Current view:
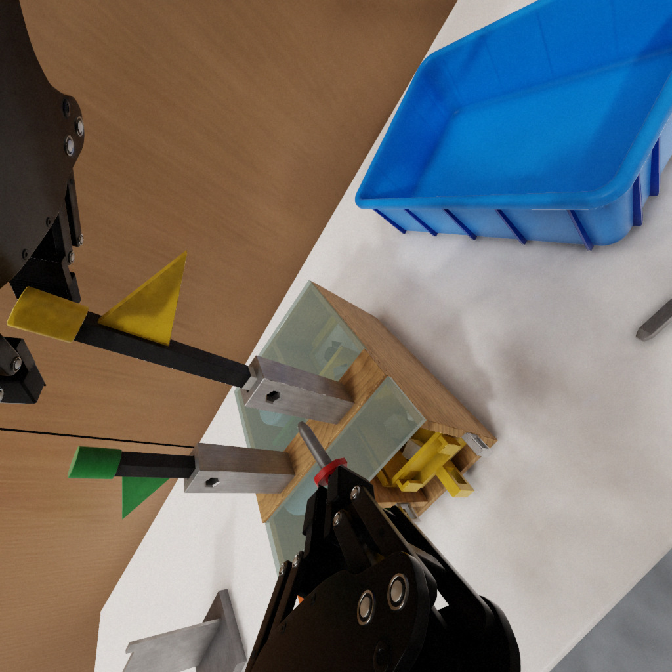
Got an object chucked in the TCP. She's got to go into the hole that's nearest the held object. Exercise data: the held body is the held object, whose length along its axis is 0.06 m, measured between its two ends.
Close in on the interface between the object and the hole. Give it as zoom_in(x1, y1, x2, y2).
zoom_in(230, 370, 330, 470)
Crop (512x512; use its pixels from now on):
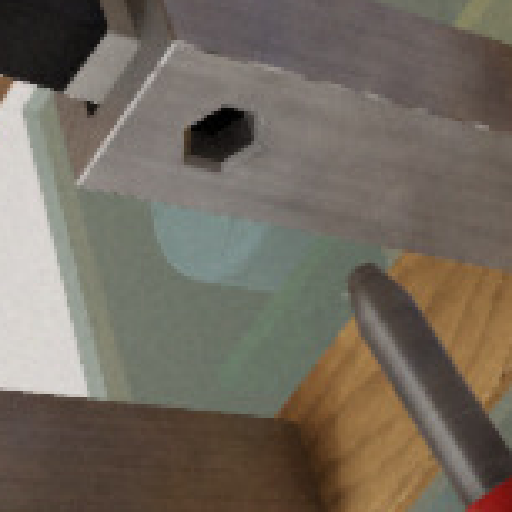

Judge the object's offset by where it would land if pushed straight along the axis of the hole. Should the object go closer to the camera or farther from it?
Closer

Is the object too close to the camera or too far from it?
Too far

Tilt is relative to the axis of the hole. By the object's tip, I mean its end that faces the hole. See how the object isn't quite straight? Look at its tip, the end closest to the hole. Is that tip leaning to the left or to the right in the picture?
Left

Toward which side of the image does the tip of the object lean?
Left

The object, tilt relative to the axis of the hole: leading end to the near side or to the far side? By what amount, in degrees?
Near side, 11.2°
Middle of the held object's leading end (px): [359, 272]
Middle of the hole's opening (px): [224, 139]
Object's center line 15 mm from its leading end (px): [438, 399]
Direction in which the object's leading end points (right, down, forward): [-0.55, -0.62, 0.56]
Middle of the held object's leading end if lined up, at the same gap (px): [278, 287]
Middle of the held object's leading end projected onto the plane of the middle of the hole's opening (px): [299, 128]
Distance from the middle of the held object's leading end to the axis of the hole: 8 mm
